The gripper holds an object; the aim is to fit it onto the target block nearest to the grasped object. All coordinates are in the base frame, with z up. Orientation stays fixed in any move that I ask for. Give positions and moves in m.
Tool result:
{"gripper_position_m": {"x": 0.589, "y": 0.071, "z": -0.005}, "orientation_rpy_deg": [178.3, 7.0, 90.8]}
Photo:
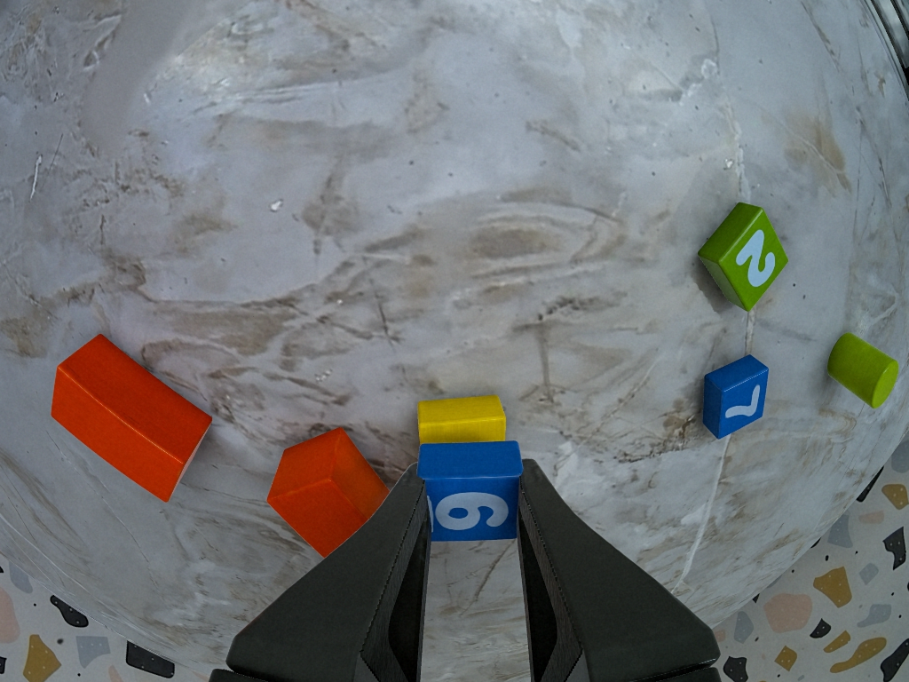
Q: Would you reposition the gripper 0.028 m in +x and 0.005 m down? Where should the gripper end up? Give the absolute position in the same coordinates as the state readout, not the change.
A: {"x": 0.617, "y": 0.071, "z": -0.010}

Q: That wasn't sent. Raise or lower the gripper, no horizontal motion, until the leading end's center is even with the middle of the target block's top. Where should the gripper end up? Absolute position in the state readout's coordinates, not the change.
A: {"x": 0.589, "y": 0.071, "z": -0.022}
